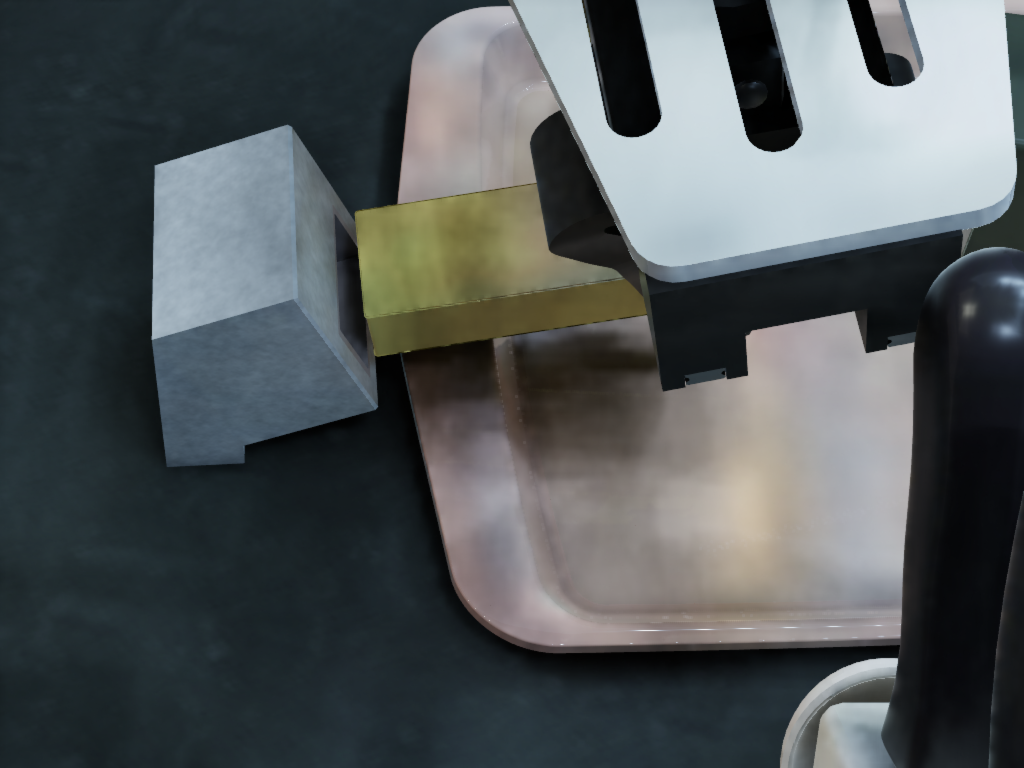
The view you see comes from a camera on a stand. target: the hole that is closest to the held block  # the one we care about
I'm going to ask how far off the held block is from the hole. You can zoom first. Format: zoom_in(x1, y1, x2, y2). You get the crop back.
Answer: zoom_in(210, 80, 580, 450)
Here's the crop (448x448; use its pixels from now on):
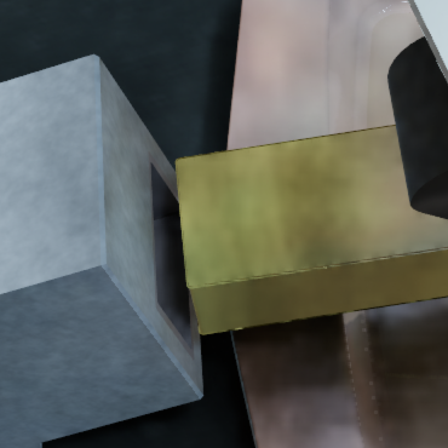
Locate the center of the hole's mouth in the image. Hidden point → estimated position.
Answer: (171, 254)
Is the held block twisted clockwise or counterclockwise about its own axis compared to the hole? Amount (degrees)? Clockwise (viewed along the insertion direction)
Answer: 1° clockwise
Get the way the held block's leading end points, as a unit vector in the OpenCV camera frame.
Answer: [-0.99, 0.15, 0.01]
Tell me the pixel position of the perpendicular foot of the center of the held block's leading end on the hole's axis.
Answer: (191, 248)
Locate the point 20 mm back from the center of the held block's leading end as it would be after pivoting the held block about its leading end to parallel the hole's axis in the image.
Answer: (317, 208)
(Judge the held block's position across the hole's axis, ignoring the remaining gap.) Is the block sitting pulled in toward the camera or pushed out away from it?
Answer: Pulled in toward the camera, 2.2 mm.
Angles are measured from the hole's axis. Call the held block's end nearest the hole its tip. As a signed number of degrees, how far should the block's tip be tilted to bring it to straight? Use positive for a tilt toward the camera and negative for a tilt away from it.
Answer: -12°
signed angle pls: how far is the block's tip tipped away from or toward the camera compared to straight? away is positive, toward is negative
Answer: -12°
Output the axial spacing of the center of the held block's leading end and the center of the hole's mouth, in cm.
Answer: 0.33
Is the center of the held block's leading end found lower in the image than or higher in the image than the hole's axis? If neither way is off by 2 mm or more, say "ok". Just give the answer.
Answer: ok
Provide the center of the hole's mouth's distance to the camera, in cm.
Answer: 35.9 cm
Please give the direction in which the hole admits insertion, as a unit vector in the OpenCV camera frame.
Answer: [-0.94, 0.25, 0.22]
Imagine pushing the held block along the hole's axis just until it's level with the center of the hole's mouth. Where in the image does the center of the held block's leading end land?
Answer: (165, 252)
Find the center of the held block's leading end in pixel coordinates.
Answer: (186, 246)
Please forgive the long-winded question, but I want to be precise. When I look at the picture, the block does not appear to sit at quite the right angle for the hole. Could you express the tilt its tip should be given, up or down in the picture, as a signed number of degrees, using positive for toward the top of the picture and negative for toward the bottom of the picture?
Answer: -7°
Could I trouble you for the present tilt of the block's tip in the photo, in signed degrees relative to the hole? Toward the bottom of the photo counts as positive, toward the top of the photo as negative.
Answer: -7°
